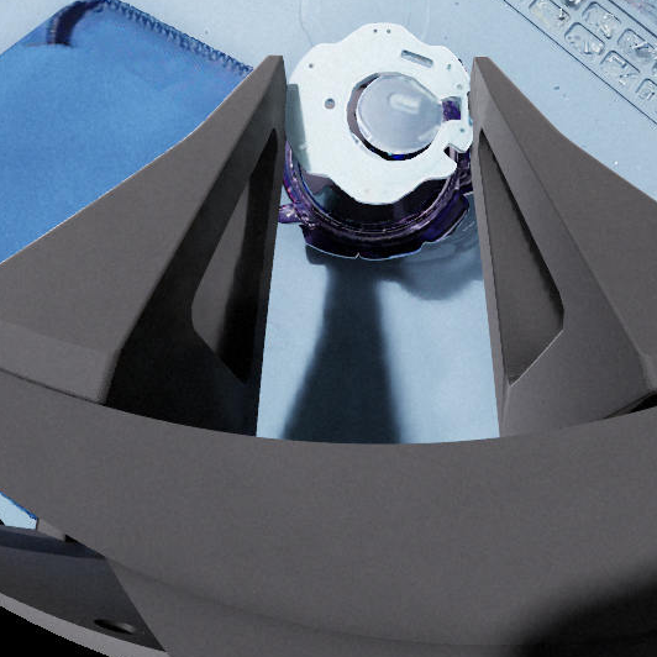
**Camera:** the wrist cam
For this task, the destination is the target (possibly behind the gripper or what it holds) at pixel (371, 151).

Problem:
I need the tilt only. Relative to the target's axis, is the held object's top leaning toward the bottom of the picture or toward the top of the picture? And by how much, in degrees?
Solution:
2° up

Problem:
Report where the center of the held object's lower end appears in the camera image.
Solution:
(379, 113)

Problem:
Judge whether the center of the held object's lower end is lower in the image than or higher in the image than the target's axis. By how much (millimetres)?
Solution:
2 mm higher

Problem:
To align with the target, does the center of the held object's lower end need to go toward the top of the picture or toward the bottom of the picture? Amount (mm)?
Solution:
2 mm down

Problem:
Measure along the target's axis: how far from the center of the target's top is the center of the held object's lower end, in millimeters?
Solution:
Hard to tell from nearly end-on: probably 20 to 36 mm. A side view would help.

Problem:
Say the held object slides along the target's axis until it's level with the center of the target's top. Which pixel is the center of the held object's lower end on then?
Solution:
(380, 144)

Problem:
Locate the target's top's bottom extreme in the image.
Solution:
(370, 223)

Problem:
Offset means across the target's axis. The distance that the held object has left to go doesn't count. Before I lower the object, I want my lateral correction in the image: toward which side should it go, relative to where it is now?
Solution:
The left.

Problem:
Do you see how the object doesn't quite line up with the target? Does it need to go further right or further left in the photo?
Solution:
It needs to go further left.
